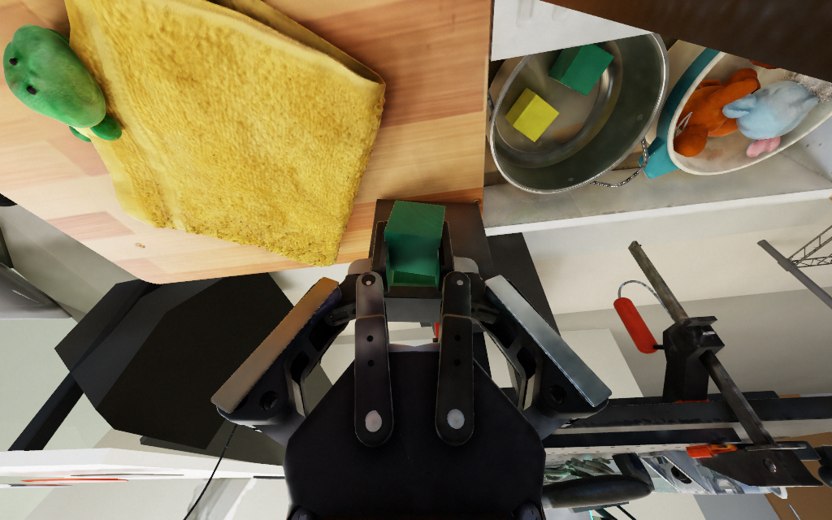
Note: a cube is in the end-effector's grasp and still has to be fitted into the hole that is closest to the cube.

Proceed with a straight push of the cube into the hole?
No. Tilt the cube's back end 4 degrees toward the camera, pivoting on its leading end. Turn it 9 degrees counterclockwise, as seen from its back end. Shift the cube 1.1 mm right and 9.0 mm away from the camera. Then guide it straight in.
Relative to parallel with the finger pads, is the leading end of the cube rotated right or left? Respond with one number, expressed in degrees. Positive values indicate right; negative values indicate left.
-2
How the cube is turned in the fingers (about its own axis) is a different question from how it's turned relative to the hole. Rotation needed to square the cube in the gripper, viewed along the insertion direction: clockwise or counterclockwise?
Counterclockwise
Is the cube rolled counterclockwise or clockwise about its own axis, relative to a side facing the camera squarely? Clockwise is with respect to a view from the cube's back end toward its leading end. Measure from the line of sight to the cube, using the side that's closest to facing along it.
Clockwise
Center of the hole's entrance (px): [415, 264]
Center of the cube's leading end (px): [414, 255]
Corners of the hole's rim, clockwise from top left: [394, 247], [437, 248], [439, 284], [391, 282]
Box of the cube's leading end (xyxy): [386, 237, 440, 276]
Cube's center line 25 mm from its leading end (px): [416, 223]
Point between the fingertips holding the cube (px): [412, 233]
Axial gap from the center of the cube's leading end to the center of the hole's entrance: 19.7 mm
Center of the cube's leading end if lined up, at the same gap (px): [417, 245]
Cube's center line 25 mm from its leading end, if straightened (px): [417, 225]
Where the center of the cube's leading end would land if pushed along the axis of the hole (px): [413, 274]
